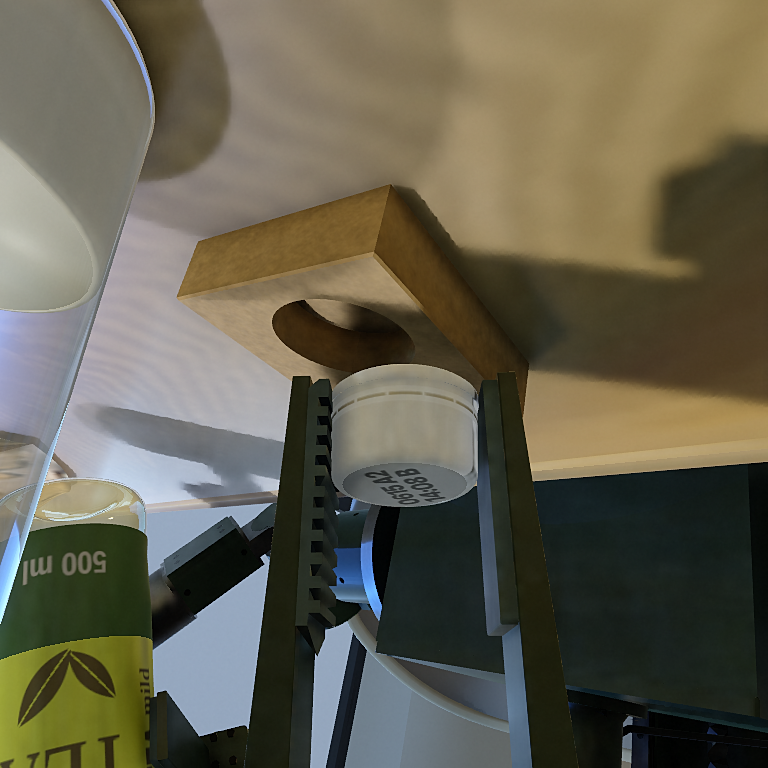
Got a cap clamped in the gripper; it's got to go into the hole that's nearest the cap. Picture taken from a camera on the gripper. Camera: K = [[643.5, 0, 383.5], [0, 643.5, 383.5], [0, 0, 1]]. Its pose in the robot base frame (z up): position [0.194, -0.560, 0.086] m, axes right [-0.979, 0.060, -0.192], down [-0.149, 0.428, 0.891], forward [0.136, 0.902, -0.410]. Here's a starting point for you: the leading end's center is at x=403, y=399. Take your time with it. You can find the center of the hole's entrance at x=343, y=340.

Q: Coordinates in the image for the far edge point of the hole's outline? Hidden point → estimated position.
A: x=339, y=370
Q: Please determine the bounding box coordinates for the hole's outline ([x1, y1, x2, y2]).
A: [271, 299, 415, 374]
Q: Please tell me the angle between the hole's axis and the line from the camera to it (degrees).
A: 63°
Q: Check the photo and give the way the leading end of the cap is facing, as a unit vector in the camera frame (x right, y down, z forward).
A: [0.01, -0.87, 0.49]
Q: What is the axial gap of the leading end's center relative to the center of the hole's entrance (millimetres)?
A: 11.9 mm
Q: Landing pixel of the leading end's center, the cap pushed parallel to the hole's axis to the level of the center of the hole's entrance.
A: x=413, y=351
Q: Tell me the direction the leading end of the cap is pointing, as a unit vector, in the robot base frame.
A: [0.19, 0.06, -0.98]
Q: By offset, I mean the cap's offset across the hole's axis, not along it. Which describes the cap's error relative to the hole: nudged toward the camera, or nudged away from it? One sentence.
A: It's nudged toward the camera.
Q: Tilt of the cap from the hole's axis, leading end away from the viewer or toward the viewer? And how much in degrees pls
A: Away, 6°
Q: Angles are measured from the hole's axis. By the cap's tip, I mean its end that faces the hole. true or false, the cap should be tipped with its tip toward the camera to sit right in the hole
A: true
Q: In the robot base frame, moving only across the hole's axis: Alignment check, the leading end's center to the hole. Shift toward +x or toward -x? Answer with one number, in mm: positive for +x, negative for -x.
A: 15.9
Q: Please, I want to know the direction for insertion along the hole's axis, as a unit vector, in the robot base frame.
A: [0.00, 0.00, -1.00]
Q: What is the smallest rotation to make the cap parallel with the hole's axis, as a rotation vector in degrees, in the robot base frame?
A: [-4, 11, 0]
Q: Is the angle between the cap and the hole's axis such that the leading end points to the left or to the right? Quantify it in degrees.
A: Left, 10°
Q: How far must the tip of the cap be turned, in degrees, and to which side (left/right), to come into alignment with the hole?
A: 10 degrees, right
